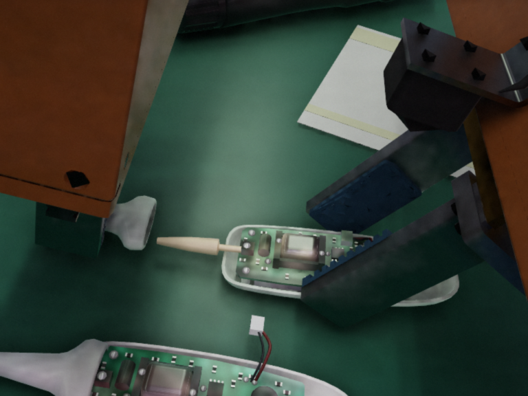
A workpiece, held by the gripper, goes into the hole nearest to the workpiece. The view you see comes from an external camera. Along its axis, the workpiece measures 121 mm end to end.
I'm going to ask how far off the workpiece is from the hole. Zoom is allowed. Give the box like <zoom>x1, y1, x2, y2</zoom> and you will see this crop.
<zoom>100, 190, 230, 320</zoom>
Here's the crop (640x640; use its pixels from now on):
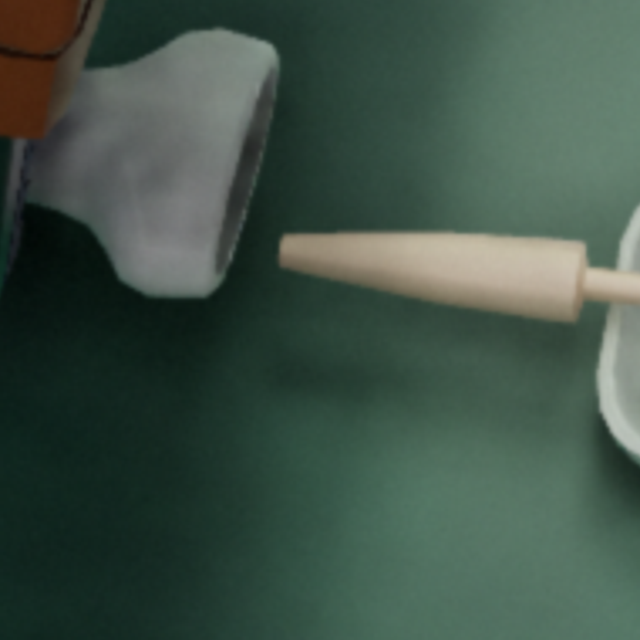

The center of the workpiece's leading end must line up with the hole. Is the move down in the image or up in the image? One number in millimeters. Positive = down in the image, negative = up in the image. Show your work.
Leading end at (282, 250), hole at (245, 168)
Gap along the axis ≈ 4.4 mm
Pushed straight in, it lands at (229, 242)
Its miss has a component of 75.4 px down in the image
Scale that way ≈ 12.28 px/mm
Offset = 75.4 / 12.28 = 6.1 mm
Answer: -6.1

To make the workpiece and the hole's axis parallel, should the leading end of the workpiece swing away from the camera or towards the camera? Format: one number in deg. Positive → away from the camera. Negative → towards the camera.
-3

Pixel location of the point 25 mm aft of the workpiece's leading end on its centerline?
(585, 283)

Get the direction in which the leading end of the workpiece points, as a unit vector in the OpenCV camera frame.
[-0.99, -0.10, 0.03]

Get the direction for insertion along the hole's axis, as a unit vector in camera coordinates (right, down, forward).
[-0.99, -0.16, -0.03]

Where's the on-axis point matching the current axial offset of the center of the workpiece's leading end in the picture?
(298, 177)

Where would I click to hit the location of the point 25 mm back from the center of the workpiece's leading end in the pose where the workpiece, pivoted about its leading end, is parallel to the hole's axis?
(584, 300)
